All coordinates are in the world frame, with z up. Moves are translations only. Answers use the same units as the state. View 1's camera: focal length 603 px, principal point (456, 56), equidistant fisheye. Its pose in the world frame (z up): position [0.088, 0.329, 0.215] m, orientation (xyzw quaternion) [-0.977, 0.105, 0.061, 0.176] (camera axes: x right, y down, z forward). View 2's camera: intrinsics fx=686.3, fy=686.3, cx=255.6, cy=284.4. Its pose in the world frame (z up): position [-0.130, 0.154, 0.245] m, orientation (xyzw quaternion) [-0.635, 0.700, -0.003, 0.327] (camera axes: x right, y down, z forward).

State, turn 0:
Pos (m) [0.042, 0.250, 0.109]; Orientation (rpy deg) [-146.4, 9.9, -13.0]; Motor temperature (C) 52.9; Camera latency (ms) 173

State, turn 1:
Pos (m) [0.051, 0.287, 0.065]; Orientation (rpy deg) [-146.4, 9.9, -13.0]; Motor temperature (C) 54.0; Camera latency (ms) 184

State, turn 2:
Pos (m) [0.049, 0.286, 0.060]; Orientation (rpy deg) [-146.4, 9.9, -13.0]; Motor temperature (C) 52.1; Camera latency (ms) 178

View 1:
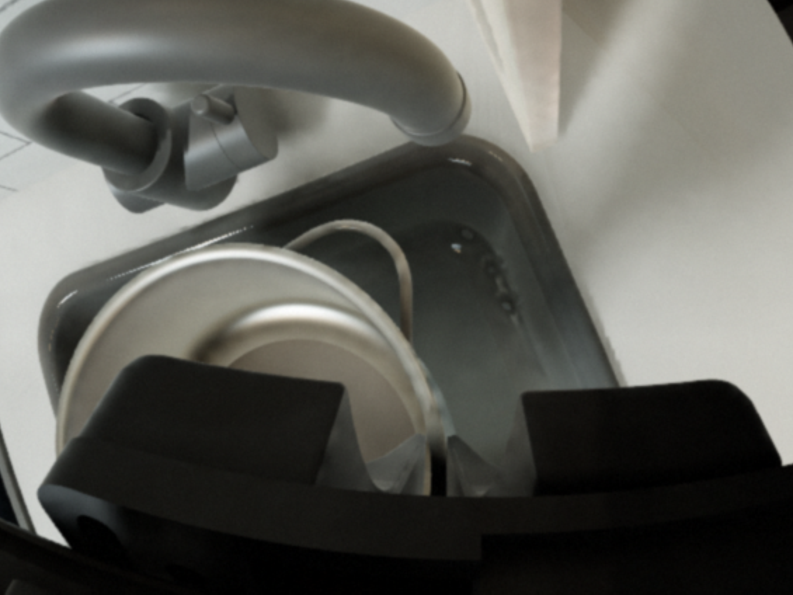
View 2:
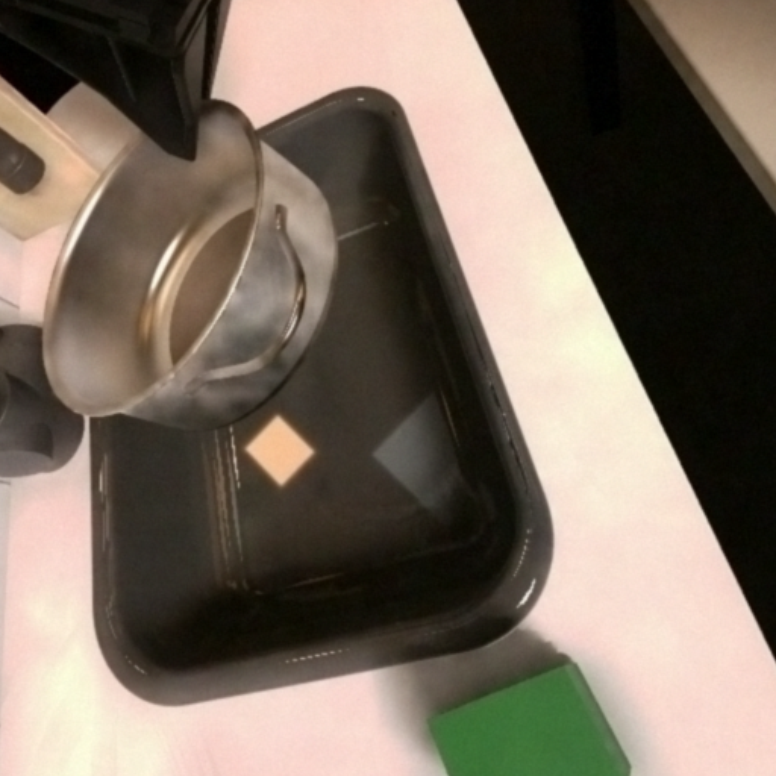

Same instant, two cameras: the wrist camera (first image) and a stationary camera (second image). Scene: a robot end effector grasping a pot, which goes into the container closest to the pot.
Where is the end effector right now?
[0.049, 0.286, 0.060]

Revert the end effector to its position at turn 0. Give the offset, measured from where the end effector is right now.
[-0.007, -0.036, 0.049]

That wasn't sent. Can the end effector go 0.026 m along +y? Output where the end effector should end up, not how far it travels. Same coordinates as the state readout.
[0.049, 0.312, 0.060]

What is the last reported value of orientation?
[-146.4, 9.9, -13.0]

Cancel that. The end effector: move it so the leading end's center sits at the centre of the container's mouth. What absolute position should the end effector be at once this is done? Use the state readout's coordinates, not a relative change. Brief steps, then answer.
Now at [0.049, 0.286, 0.060]
Move by [-0.015, 0.000, -0.021]
x: 0.049 - 0.015 = 0.034
y: 0.286 + 0.000 = 0.286
z: 0.060 - 0.021 = 0.039
Answer: [0.034, 0.286, 0.039]
